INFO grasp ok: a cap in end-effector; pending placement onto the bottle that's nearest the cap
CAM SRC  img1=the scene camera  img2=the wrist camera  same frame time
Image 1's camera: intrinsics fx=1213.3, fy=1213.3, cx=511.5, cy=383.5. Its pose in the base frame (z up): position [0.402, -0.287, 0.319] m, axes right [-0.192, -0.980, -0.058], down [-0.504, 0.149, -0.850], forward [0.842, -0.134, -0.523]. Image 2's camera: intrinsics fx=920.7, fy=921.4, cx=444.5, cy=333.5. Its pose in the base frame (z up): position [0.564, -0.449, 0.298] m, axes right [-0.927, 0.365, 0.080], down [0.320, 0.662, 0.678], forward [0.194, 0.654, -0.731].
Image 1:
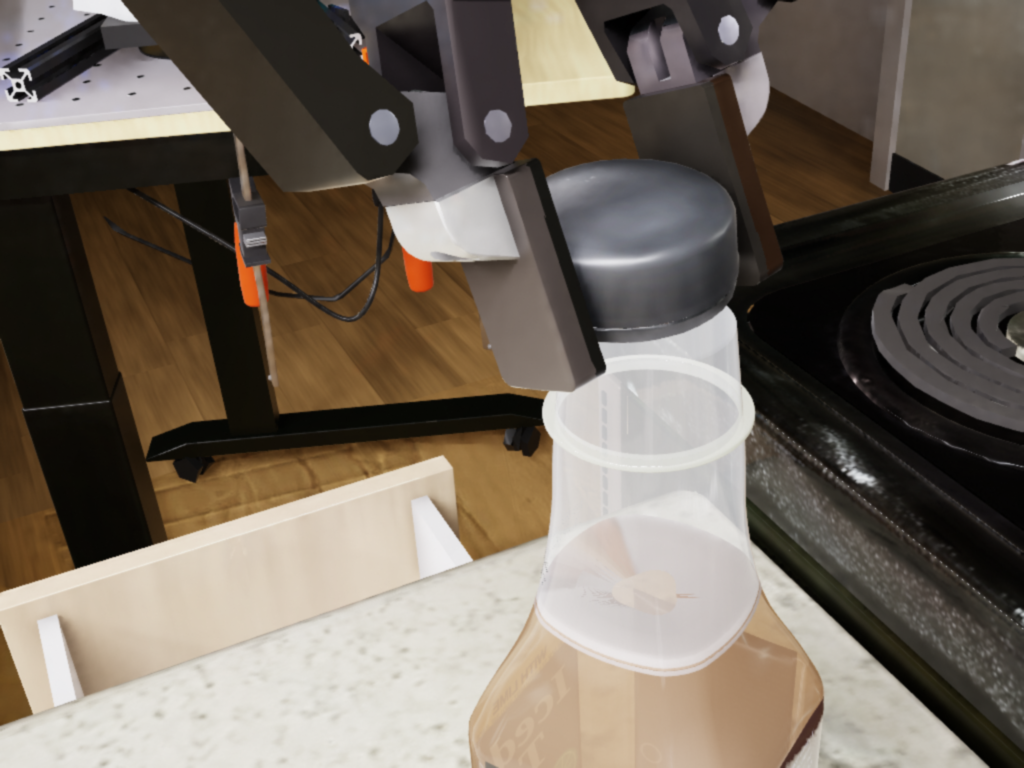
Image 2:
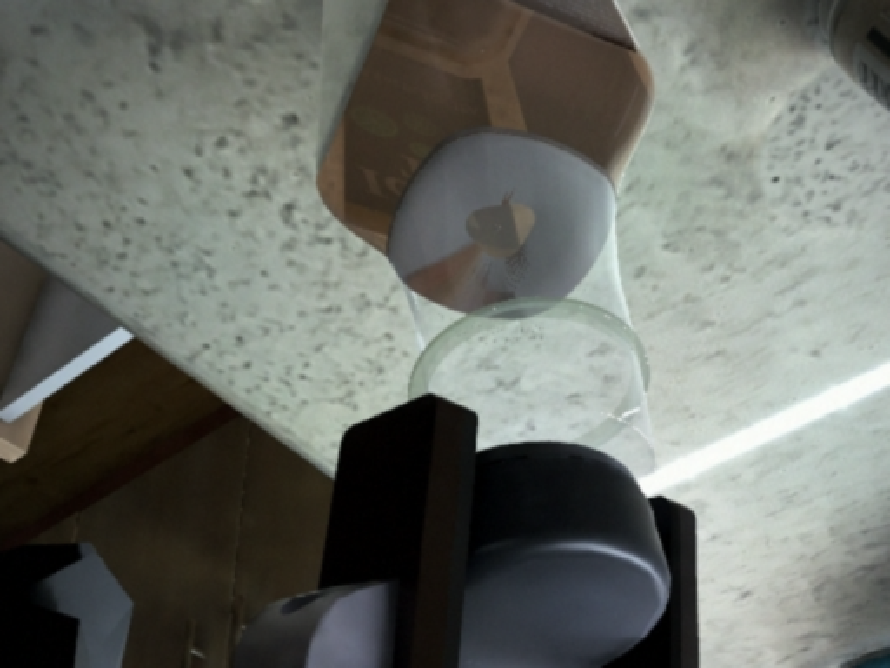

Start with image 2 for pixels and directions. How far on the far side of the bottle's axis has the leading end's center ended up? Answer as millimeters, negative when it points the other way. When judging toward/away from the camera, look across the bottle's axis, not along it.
3.7
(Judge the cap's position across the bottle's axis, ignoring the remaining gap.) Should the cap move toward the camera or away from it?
toward
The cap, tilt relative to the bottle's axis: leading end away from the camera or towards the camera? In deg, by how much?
Towards, 1°
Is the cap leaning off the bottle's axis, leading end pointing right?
No
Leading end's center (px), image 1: (624, 283)
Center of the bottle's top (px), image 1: (648, 320)
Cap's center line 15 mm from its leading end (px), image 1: (622, 208)
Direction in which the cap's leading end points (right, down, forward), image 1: [0.07, 0.81, 0.59]
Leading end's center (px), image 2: (511, 528)
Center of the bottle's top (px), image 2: (553, 483)
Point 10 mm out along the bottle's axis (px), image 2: (565, 540)
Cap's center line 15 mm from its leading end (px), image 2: (534, 620)
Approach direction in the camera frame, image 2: [-0.08, -0.68, 0.73]
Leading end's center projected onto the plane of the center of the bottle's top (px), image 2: (507, 506)
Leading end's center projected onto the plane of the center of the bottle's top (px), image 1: (624, 302)
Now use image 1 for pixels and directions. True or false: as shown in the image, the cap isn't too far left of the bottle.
False
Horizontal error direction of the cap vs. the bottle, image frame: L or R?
L
